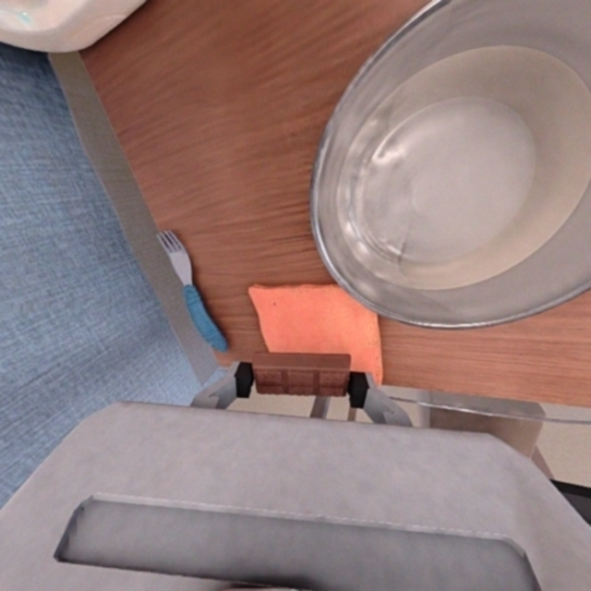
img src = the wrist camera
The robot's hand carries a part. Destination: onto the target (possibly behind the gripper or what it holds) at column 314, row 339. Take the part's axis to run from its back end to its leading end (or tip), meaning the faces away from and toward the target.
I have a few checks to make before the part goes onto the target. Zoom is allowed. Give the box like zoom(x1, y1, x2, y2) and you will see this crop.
zoom(170, 150, 450, 430)
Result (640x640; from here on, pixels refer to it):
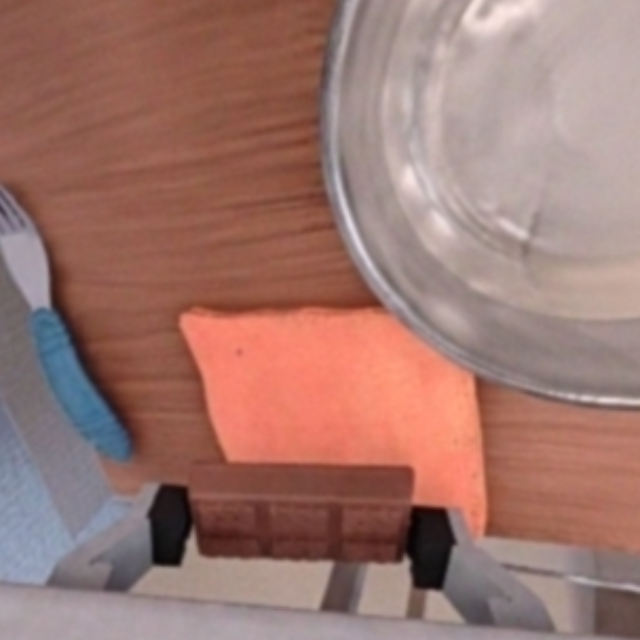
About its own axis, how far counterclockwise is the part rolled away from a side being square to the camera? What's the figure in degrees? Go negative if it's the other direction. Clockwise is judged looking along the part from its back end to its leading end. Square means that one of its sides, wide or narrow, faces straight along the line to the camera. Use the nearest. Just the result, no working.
+3
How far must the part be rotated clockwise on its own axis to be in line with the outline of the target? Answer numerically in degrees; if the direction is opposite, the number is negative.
-12
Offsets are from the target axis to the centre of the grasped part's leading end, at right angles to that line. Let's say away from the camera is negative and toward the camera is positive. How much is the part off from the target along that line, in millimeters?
+2.3 mm
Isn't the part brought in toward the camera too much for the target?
Yes
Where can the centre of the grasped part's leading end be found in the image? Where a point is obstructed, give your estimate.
(300, 502)
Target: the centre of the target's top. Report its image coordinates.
(329, 431)
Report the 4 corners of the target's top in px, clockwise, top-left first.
(174, 314), (463, 295), (483, 549), (242, 521)
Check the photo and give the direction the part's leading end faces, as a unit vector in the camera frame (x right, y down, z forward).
[0.06, -0.50, 0.86]
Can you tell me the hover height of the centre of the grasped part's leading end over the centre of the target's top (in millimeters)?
38.8 mm
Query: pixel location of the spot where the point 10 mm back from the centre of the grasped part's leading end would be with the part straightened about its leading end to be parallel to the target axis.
(290, 527)
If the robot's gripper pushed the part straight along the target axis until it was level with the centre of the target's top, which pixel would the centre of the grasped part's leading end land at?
(332, 428)
